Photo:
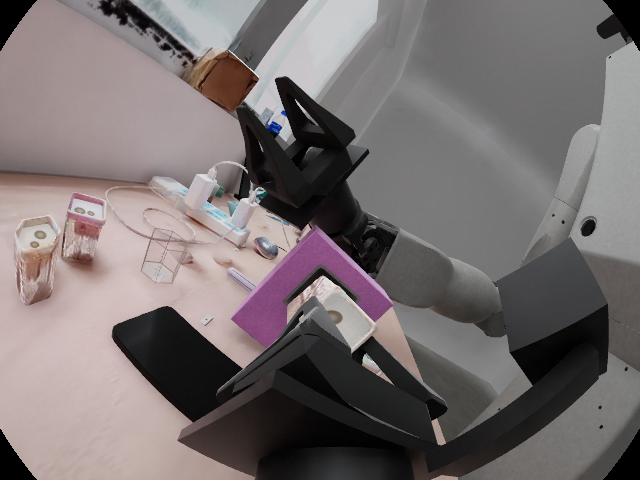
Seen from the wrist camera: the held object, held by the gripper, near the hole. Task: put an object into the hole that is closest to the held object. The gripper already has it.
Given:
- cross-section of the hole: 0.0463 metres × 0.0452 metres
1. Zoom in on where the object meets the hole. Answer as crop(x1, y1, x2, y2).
crop(260, 210, 410, 360)
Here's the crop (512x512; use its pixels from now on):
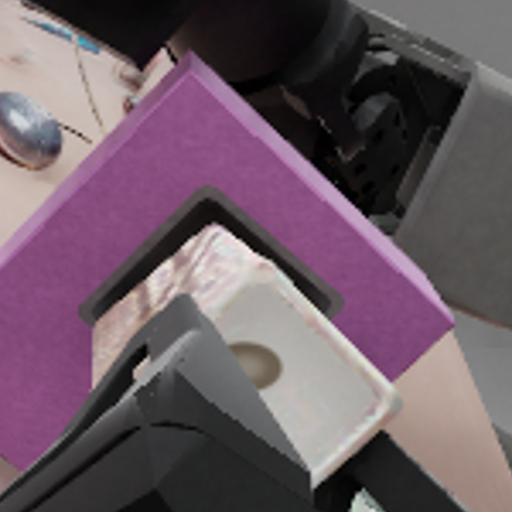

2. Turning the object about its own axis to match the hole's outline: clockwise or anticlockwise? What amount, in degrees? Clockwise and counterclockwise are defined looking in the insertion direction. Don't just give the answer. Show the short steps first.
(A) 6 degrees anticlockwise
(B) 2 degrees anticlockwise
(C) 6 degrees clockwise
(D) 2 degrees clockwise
Across its leading end, its midline runs from (144, 379) to (268, 272)
Matched to the hole, that would run from (150, 385) to (262, 266)
So it's rolled about 6° clockwise
Final answer: A

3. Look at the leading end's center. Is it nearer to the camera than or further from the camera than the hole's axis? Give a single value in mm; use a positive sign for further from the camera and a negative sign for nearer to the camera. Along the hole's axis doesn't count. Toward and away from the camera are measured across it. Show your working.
Leading end at (206, 327), hole at (211, 309)
Gap along the axis ≈ 26.3 mm
Pushed straight in, it lands at (204, 283)
Its miss has a component of 26.1 px nearer to the camera
Scale that way ≈ 3.54 px/mm
Offset = 26.1 / 3.54 = 7.4 mm
Final answer: -7.4

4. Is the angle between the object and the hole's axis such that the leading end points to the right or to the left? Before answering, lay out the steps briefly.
Leading end at (206, 327)
10 mm back along its center line: (214, 342)
If it were straight, that would be at (206, 346)
The difference has a component of 7.8 px to the right
At about 4.61 px/mm, that's 7.8 / 4.61 = 1.7 mm
Its tail end leans asin(1.7 / 10) = 10° that way, so its leading end points to the left
Final answer: Left
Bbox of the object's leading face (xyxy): [90, 214, 316, 430]
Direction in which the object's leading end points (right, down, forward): [-0.18, -0.08, 0.98]
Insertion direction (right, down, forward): [-0.01, -0.18, 0.98]
